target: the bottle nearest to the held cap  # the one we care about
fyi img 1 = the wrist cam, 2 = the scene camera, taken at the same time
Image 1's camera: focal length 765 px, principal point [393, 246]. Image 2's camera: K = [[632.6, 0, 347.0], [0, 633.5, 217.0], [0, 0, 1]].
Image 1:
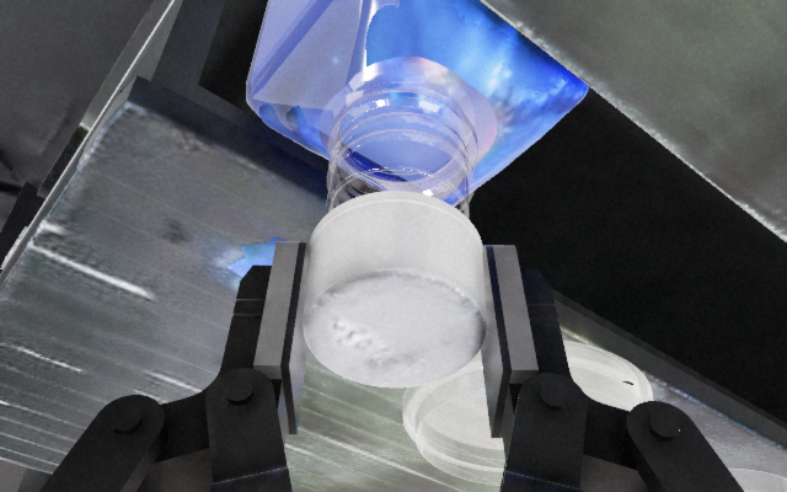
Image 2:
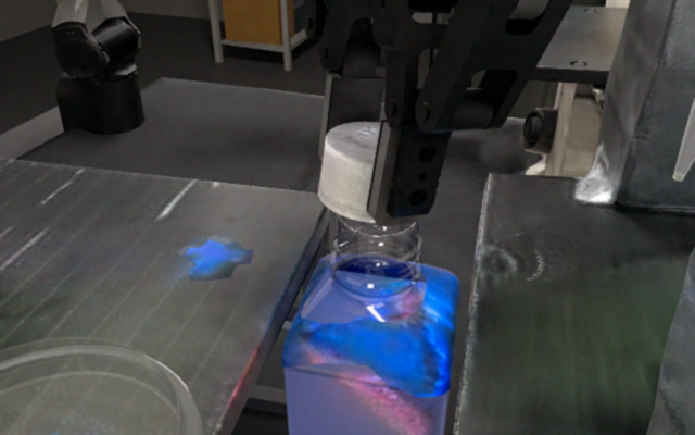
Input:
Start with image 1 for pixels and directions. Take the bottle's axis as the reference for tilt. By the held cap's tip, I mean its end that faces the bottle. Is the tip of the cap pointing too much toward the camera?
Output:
No
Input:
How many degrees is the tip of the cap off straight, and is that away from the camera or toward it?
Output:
6°, away from the camera
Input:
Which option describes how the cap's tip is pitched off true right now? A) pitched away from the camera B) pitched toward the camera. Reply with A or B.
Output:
A
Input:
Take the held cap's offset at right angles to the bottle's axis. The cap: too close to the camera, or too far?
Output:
Too far
